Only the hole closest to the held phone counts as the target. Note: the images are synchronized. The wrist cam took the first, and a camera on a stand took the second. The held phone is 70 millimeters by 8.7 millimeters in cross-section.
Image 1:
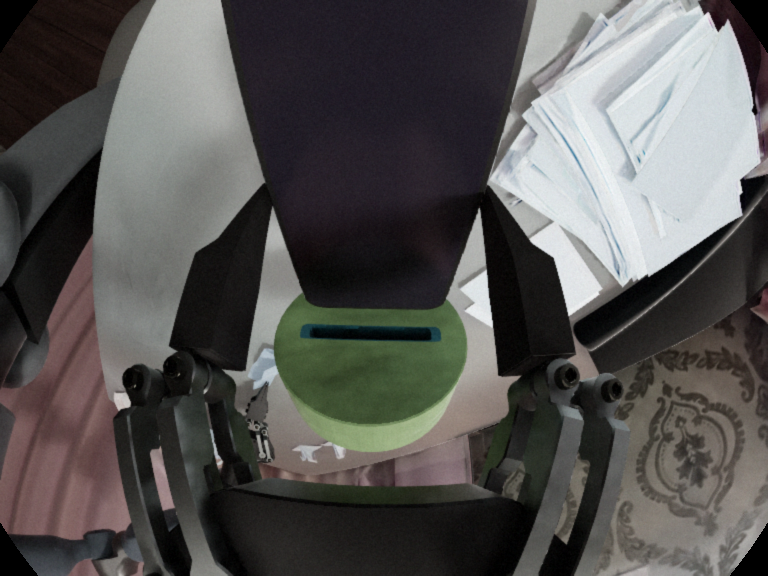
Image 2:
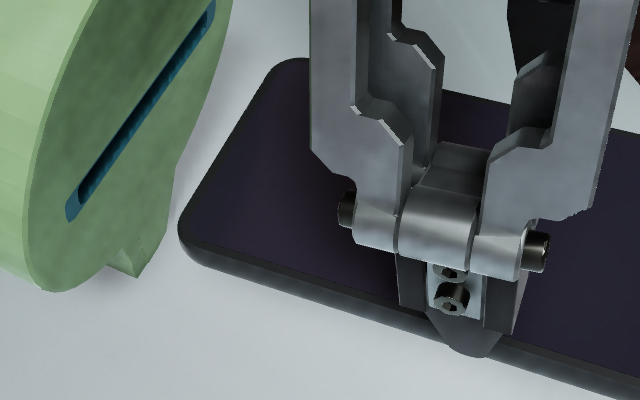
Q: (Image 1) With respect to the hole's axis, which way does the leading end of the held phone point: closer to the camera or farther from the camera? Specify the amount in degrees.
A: Farther, 14.1°
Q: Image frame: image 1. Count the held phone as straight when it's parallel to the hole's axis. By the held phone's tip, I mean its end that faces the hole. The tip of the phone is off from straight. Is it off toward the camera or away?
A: away
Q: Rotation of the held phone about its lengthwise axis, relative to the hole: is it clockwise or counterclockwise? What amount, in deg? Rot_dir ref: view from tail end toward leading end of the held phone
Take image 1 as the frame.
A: Counterclockwise, 0.5°
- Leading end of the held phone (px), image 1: [375, 303]
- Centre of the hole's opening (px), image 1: [370, 333]
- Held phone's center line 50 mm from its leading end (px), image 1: [375, 238]
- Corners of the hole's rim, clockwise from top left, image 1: [311, 324], [430, 327], [432, 340], [308, 337]
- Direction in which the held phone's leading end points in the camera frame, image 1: [-0.02, 0.53, 0.85]
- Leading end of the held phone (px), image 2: [228, 145]
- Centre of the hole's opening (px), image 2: [148, 101]
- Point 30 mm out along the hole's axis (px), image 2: [249, 144]
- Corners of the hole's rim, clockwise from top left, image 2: [207, 7], [206, 30], [80, 208], [76, 188]
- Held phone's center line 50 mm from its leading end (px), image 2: [408, 194]
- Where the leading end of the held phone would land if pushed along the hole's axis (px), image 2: [143, 108]
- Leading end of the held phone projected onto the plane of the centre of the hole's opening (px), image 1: [375, 333]
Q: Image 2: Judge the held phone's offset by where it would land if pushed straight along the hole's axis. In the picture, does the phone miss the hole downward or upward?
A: It misses downward in the picture.
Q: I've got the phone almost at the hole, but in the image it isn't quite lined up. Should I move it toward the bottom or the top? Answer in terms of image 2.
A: top
